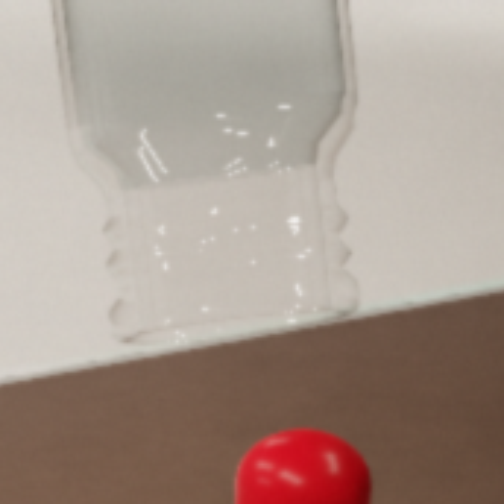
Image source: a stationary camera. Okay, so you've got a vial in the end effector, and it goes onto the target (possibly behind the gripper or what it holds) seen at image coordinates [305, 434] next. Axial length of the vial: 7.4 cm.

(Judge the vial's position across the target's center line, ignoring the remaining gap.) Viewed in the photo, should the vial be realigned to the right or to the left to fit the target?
Right

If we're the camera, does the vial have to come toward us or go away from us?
away from us

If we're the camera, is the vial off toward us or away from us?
toward us

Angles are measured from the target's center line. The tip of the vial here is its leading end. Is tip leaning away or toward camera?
toward

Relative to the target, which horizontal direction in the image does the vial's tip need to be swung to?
Left
